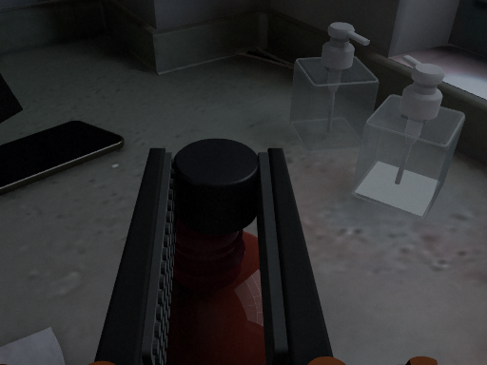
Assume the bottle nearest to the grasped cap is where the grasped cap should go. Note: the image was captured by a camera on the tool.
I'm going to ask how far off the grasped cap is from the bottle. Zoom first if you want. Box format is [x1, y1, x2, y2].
[110, 130, 300, 320]
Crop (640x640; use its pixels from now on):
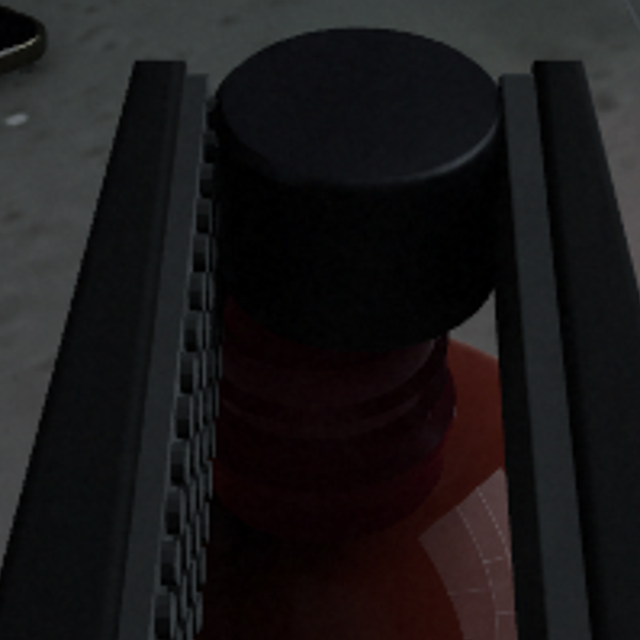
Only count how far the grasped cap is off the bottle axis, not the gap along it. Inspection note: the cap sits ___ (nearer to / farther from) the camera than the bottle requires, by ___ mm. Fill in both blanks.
Farther from, 1.8 mm
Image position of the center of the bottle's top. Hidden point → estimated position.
(319, 295)
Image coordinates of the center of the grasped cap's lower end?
(361, 262)
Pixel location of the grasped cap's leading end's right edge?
(499, 259)
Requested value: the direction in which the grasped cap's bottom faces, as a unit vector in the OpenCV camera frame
[-0.03, 0.81, 0.59]
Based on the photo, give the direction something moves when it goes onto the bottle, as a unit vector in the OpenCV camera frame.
[-0.02, 0.80, 0.59]
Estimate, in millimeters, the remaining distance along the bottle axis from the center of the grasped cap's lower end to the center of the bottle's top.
2.4 mm
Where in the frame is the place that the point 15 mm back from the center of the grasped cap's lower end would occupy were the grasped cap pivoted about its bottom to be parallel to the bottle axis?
(358, 132)
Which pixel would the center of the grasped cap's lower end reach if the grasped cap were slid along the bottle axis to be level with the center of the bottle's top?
(361, 281)
